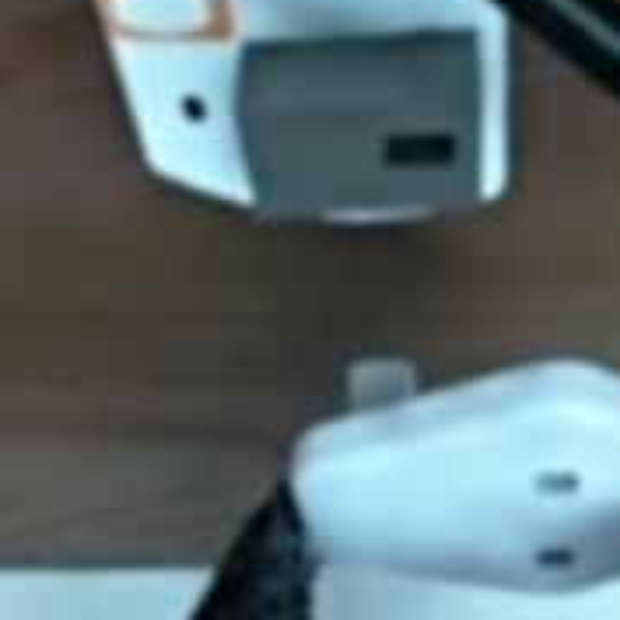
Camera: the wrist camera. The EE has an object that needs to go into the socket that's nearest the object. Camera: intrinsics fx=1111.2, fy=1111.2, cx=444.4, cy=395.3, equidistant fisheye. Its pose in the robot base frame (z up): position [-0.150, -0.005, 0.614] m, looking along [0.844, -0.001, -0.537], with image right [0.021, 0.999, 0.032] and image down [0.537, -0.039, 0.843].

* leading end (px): (383, 364)
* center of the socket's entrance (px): (419, 150)
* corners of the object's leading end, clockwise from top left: (353, 357), (410, 355), (412, 371), (357, 373)
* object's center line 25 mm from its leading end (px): (376, 526)
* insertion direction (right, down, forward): [-0.03, -0.84, 0.54]
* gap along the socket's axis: 33.8 mm
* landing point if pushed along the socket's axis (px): (383, 183)
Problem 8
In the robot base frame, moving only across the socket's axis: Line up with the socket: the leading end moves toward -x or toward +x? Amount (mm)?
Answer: -x, 7.0 mm
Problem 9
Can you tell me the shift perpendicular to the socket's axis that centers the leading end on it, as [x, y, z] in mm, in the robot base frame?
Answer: [-7.0, 5.8, 0.0]
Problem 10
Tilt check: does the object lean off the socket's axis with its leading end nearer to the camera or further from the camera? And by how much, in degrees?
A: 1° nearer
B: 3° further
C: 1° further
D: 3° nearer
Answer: B
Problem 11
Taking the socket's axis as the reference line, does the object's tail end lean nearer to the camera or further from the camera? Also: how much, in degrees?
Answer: nearer, 3°
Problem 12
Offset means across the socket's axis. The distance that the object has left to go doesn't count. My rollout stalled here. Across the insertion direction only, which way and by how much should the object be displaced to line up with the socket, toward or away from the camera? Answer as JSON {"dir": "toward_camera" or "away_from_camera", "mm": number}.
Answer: {"dir": "toward_camera", "mm": 7.2}
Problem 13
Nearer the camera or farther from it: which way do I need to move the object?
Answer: Nearer the camera.
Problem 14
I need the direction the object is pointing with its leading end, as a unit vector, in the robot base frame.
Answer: [0.05, 0.03, -1.00]
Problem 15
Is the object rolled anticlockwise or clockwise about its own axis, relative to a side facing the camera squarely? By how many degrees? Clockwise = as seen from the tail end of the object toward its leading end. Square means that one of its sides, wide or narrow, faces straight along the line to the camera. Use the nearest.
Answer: anticlockwise, 8°
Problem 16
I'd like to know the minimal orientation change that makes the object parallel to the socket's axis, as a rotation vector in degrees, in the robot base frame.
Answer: [-2, 3, 0]
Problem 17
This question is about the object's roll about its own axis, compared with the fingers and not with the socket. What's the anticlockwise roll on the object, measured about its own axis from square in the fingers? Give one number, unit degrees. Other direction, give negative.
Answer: 2
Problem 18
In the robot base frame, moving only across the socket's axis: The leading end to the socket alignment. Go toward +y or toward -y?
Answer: +y
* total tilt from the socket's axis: 3°
